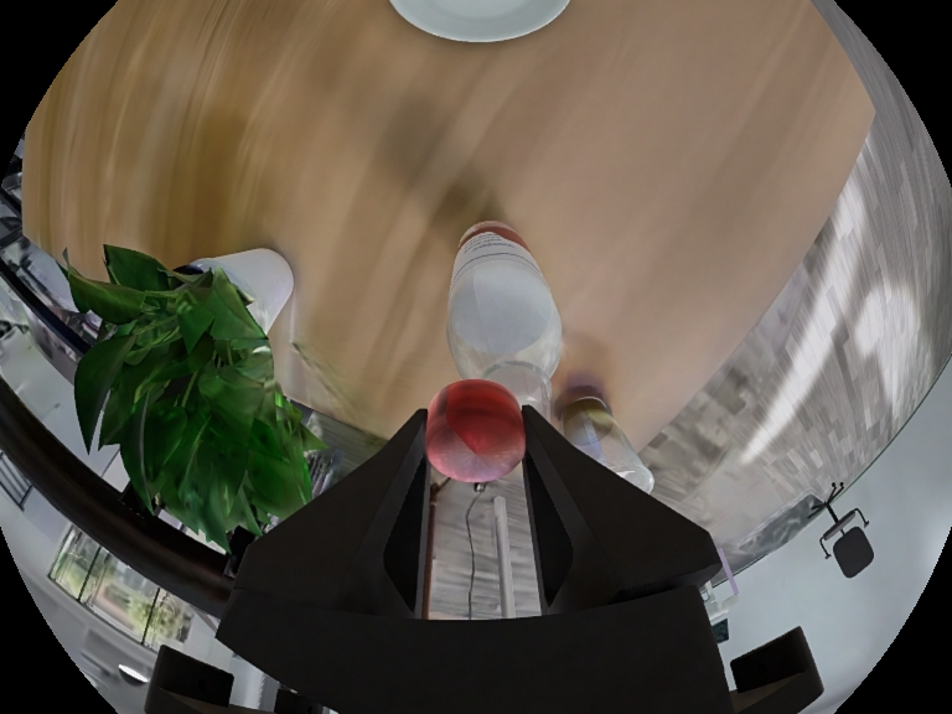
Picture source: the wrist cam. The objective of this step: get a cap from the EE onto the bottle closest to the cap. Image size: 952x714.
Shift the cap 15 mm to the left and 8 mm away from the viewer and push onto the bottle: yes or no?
No. That move goes the wrong way. Shift the cap 15 mm to the right and 8 mm away from the viewer. Then push it straight on.
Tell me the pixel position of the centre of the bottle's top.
(516, 419)
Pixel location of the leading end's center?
(474, 416)
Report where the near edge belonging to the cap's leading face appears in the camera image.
(470, 379)
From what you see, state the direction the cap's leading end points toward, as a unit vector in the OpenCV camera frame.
[-0.03, -0.54, 0.84]
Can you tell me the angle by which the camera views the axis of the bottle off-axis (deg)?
44.1
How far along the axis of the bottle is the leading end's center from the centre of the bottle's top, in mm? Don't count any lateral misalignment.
5 mm
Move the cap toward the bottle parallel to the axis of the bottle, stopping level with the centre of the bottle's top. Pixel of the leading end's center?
(474, 406)
